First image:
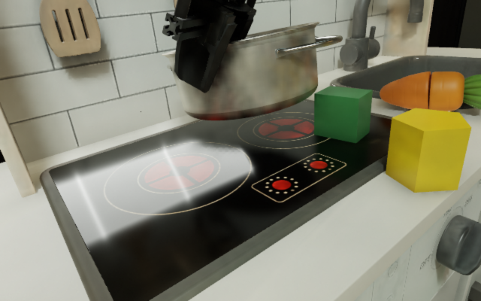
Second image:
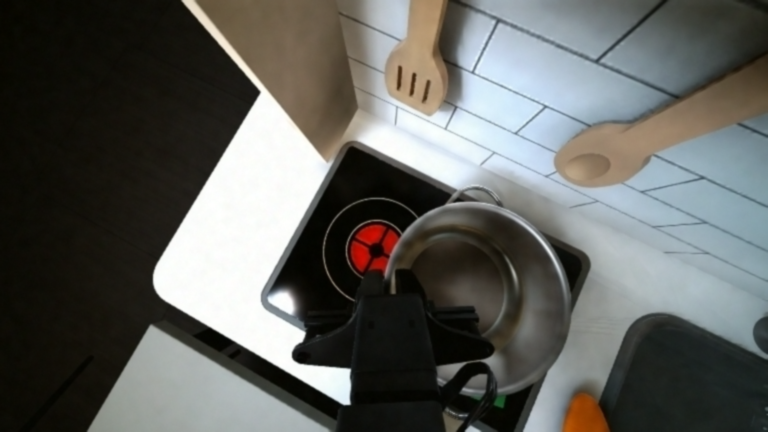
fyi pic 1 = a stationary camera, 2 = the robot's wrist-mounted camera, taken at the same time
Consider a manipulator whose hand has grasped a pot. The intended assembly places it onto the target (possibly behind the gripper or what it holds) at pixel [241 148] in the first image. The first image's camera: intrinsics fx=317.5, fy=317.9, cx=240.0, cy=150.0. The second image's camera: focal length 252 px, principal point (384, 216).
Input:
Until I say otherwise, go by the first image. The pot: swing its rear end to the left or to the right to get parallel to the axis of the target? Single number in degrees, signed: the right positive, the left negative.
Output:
5.6
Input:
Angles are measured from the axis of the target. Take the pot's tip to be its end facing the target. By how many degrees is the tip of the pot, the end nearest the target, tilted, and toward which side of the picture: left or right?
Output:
5.6° to the right
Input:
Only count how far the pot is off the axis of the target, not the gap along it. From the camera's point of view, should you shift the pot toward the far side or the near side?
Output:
The near side
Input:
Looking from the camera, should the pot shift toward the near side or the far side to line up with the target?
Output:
Near side
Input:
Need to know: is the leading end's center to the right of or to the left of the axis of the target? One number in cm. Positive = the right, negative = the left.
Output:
1.19
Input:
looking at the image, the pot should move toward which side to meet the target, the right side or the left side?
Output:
the left side
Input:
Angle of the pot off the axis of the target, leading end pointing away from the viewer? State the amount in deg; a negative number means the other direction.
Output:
-4.0
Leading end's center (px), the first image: (251, 103)
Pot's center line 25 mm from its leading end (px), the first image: (245, 73)
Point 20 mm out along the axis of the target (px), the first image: (238, 126)
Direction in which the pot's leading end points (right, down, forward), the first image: [0.19, 0.92, 0.35]
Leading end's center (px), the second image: (455, 288)
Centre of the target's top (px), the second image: (424, 280)
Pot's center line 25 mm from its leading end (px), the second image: (464, 289)
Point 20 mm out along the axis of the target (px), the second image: (427, 282)
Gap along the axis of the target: 3.25 cm
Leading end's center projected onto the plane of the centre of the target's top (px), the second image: (446, 282)
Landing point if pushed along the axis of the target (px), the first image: (254, 138)
